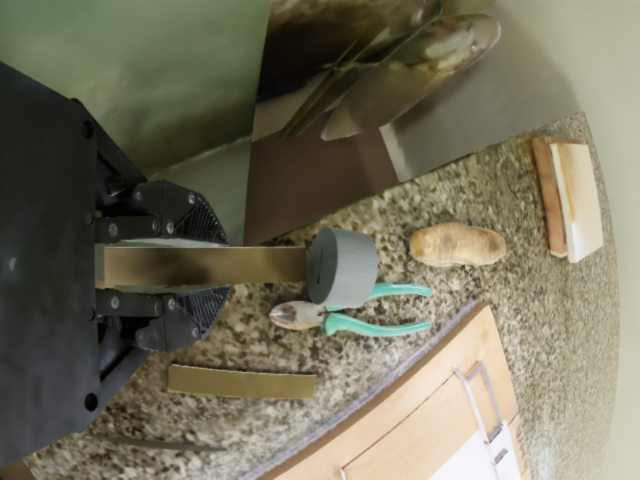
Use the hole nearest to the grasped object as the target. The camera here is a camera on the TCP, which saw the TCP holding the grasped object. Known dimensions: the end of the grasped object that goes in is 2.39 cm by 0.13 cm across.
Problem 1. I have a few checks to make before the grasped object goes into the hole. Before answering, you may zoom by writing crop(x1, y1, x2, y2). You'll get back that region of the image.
crop(180, 150, 380, 350)
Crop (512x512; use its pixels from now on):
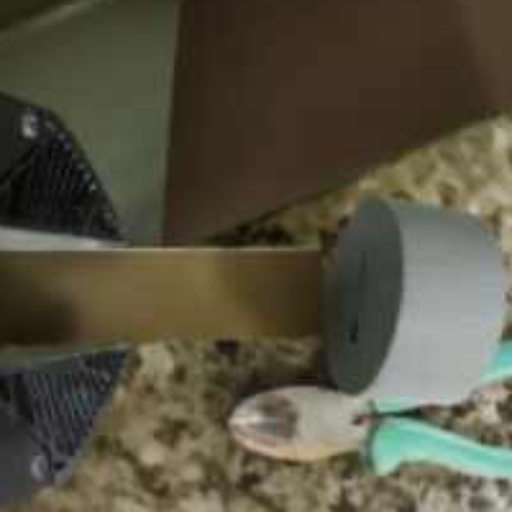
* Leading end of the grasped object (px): (322,291)
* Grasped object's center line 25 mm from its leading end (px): (232,293)
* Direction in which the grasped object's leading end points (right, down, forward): [0.93, 0.00, 0.37]
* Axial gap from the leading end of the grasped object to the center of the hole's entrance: 5.5 mm
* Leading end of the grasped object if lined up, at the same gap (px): (339,292)
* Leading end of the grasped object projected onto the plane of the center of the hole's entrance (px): (341,294)

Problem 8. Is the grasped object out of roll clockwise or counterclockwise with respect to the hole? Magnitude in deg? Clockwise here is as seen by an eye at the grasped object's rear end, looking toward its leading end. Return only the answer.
0°

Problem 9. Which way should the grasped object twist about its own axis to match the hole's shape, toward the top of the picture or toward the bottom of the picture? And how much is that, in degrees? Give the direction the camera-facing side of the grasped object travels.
0°

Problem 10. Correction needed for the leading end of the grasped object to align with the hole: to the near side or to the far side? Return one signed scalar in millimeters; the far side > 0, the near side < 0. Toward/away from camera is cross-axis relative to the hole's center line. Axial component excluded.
-12.7

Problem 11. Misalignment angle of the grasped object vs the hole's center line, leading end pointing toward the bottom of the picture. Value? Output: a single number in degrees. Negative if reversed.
-9
